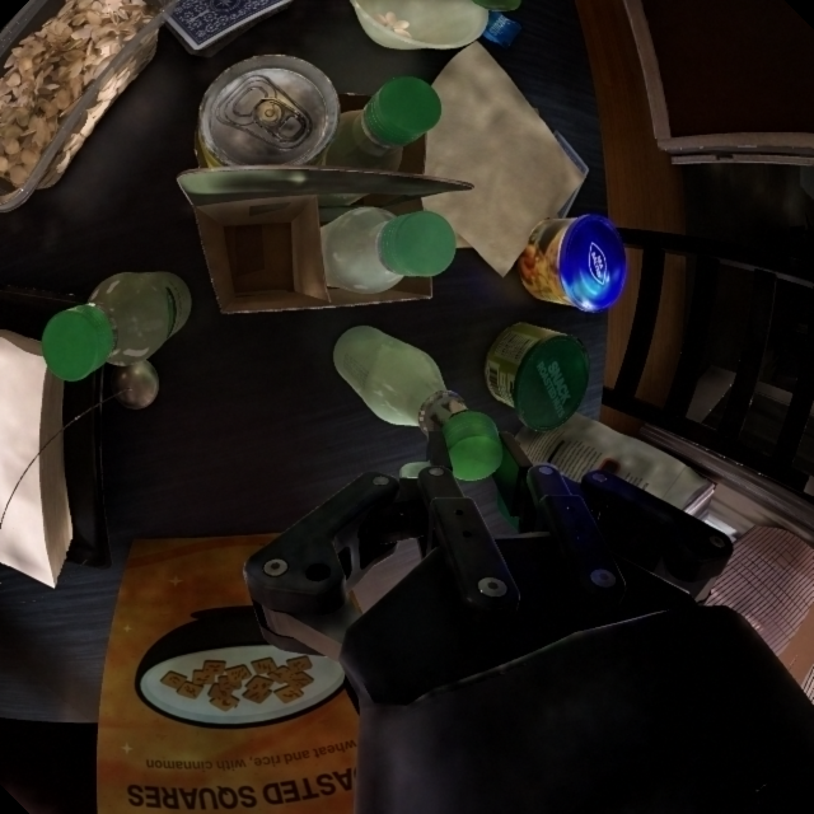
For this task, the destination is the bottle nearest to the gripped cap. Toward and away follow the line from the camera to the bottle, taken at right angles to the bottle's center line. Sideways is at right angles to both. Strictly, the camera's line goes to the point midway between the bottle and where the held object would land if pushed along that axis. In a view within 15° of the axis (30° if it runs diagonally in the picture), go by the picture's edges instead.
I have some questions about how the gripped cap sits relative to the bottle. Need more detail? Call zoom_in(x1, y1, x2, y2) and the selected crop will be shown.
zoom_in(400, 350, 530, 480)
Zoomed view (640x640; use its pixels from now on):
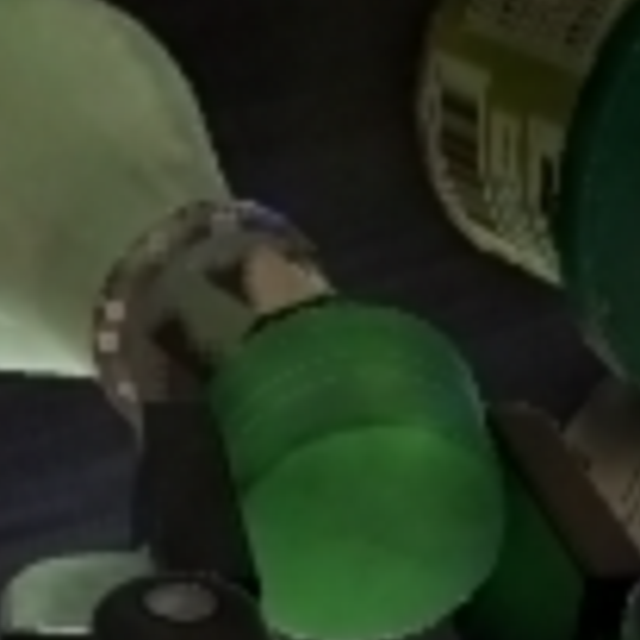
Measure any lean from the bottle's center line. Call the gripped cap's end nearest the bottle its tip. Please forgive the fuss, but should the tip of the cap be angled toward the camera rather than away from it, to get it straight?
Yes
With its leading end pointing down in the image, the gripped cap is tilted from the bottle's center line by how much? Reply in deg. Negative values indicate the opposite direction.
-22
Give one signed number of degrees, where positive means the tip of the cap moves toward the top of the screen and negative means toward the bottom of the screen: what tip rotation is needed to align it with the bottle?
-22
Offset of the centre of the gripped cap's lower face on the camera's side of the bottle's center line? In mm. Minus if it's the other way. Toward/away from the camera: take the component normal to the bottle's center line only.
0
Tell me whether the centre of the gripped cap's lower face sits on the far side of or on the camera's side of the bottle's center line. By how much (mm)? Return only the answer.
0 mm
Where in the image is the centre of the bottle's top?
[303, 395]
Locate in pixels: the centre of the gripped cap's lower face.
[333, 413]
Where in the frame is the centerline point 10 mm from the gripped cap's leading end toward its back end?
[351, 480]
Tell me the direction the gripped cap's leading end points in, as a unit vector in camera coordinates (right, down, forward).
[-0.03, -0.53, 0.85]
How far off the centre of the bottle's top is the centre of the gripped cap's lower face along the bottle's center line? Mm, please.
5 mm
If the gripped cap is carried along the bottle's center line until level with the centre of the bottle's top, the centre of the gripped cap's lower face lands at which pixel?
[304, 391]
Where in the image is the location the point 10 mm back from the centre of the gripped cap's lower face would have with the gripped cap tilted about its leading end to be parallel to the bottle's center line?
[392, 458]
